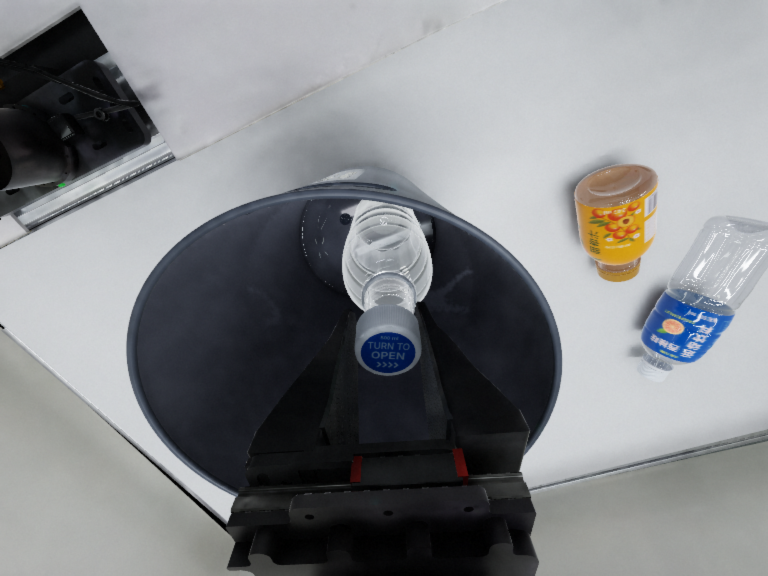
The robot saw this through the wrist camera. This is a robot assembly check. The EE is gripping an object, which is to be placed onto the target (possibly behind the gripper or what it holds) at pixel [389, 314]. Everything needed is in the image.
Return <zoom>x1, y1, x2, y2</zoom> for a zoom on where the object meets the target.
<zoom>340, 260, 450, 370</zoom>
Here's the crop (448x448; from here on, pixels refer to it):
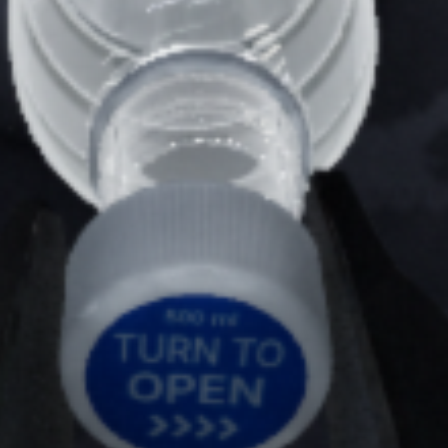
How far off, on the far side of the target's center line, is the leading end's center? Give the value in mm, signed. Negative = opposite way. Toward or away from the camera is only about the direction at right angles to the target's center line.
1.5
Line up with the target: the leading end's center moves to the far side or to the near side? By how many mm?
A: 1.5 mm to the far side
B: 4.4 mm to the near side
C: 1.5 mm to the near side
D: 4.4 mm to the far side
C
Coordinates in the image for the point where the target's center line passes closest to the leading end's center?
[205, 274]
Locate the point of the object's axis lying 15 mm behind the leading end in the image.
[195, 371]
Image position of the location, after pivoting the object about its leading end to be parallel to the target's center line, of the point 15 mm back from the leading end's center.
[197, 362]
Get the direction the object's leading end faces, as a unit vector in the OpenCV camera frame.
[0.00, -0.52, 0.85]
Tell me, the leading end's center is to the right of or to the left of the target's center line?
Left
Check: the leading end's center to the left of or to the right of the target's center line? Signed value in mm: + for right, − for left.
-1.4
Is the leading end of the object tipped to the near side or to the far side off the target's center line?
Near side
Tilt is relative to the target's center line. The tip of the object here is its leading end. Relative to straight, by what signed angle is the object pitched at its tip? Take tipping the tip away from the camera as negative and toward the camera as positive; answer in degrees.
+5°
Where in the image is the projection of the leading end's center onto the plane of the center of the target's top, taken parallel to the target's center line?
[192, 230]
